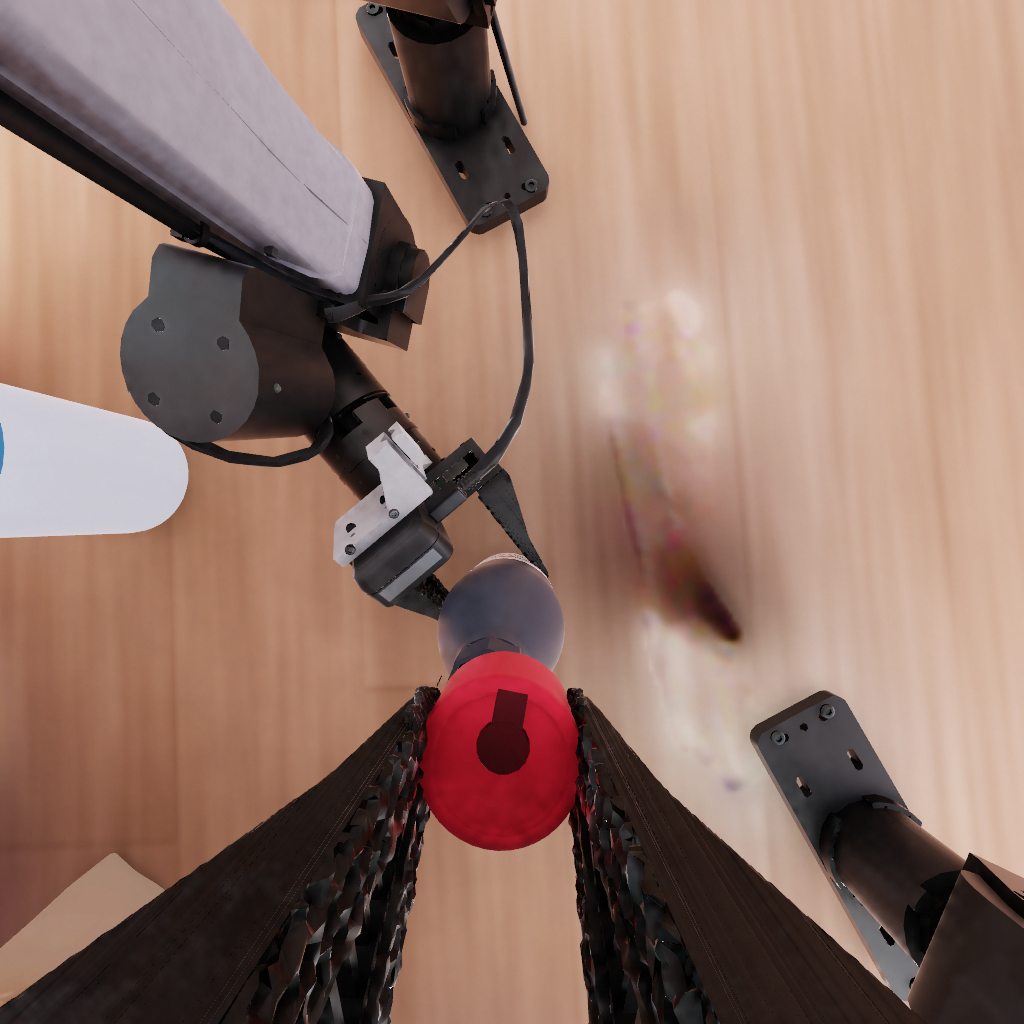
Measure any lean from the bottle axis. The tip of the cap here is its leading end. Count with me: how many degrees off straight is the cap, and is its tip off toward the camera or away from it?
2 degrees, away from the camera.

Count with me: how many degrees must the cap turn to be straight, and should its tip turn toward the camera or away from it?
2 degrees, toward the camera.

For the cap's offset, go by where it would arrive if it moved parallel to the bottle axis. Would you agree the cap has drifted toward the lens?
Yes

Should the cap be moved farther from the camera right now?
Yes

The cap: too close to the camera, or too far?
Too close

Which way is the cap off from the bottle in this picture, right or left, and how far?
Right, 5.3 mm

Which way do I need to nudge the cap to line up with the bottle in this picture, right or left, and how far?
Left, 5.3 mm

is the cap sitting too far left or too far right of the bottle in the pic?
too far right
